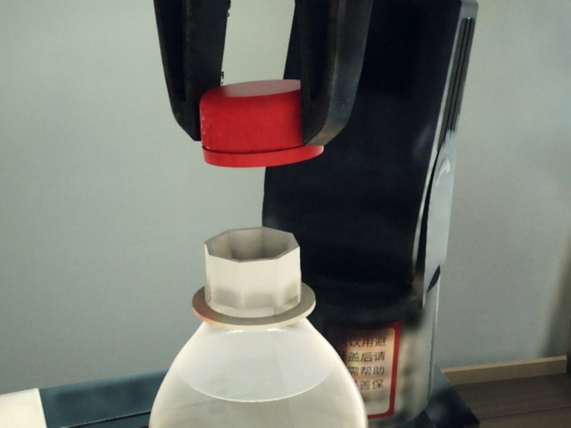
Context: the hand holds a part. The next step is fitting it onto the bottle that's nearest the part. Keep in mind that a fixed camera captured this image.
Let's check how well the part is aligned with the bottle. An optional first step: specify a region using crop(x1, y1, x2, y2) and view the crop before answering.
crop(120, 50, 410, 340)
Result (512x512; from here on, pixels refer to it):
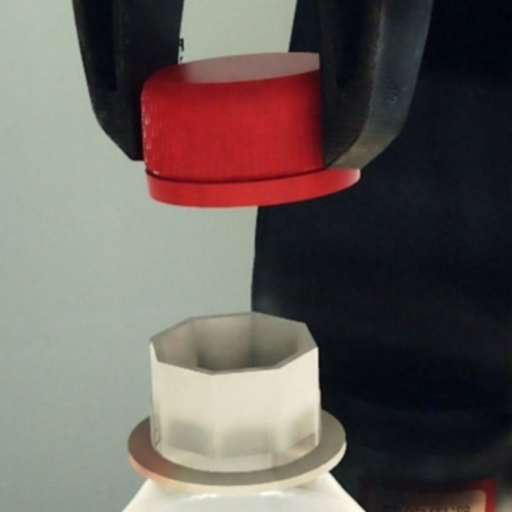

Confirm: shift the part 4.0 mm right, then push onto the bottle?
Not yet. That move goes the wrong way. Tilt the part's top 3 degrees right and 6 degrees closer to the camera, pivoting on its lower end. Shift the part 4.0 mm left. Then slide it straight on.
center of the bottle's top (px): (232, 342)
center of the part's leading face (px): (254, 183)
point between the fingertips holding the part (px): (242, 155)
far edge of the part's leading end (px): (253, 162)
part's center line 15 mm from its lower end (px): (245, 80)
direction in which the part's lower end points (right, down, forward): [0.08, 0.96, 0.26]
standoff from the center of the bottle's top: 25.1 mm
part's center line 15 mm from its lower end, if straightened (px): (250, 82)
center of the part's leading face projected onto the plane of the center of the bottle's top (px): (259, 343)
